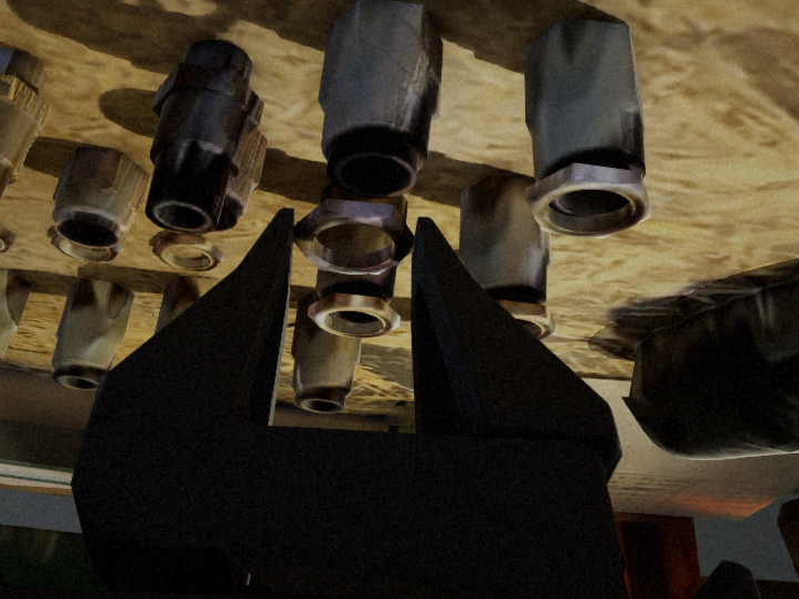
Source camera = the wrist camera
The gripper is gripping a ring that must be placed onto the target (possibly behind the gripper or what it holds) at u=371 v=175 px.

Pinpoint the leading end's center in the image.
(354, 232)
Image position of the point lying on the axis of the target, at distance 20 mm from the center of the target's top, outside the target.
(363, 252)
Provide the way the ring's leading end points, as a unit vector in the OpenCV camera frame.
[0.04, -0.80, 0.60]
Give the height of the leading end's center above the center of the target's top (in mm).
11
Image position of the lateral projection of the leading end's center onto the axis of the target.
(367, 215)
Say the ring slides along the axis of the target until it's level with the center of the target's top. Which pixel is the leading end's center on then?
(358, 193)
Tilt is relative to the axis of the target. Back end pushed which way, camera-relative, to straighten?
Away from the camera.
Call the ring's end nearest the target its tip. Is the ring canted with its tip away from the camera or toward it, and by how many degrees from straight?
Tip away from the camera, 5°
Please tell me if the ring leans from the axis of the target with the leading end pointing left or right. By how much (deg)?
3 degrees left
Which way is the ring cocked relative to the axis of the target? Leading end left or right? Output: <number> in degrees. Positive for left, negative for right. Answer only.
3
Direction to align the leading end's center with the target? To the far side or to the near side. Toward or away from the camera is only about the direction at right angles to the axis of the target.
near side
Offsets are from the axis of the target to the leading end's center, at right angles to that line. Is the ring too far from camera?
Yes
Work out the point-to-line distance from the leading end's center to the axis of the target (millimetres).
9
